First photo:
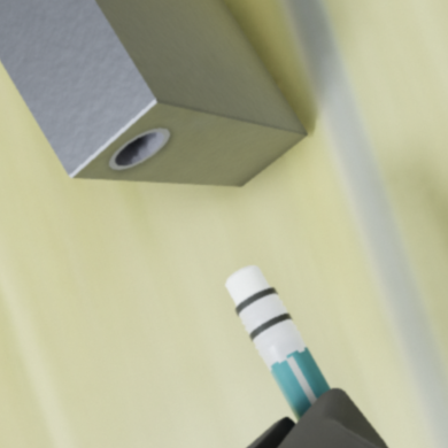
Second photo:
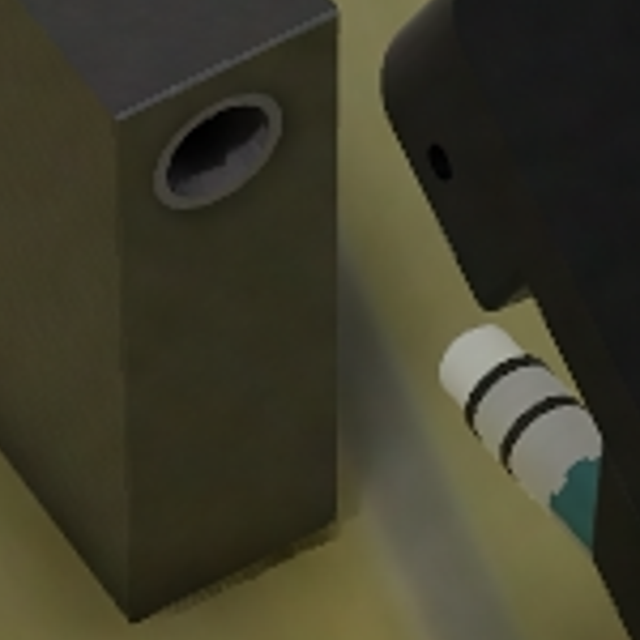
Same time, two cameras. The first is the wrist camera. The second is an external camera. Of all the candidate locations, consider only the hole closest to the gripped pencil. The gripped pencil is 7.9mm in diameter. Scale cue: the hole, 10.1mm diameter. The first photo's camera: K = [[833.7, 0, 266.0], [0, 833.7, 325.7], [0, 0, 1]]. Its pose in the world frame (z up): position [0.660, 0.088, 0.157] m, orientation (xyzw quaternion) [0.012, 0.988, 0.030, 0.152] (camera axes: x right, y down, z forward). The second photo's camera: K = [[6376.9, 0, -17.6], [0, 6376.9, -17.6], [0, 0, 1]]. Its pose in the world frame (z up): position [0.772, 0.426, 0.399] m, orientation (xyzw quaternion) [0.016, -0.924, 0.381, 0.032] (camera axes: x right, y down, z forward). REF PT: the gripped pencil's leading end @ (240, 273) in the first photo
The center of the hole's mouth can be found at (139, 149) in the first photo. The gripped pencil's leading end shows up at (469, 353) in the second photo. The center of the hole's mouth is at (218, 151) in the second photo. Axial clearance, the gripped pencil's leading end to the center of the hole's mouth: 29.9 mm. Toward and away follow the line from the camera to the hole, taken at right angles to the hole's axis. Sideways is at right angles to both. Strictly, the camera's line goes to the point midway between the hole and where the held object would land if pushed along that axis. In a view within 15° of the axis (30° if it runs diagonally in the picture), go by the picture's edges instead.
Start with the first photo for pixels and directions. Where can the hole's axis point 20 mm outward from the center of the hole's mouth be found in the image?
(195, 241)
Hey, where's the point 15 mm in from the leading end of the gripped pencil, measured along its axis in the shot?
(282, 348)
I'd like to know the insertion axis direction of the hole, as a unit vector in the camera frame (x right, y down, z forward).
[-0.52, -0.85, 0.11]
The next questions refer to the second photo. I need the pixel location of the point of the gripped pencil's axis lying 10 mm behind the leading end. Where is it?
(538, 431)
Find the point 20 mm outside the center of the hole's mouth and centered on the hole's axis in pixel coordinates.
(349, 312)
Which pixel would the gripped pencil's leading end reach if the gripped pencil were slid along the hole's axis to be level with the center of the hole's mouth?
(269, 112)
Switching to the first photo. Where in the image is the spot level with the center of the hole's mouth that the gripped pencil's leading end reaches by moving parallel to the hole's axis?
(153, 131)
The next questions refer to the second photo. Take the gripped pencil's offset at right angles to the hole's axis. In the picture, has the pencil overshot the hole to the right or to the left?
It has overshot to the right.
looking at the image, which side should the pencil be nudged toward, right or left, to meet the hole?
left
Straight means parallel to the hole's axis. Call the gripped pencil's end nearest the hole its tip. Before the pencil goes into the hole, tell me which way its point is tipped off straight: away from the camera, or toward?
Away
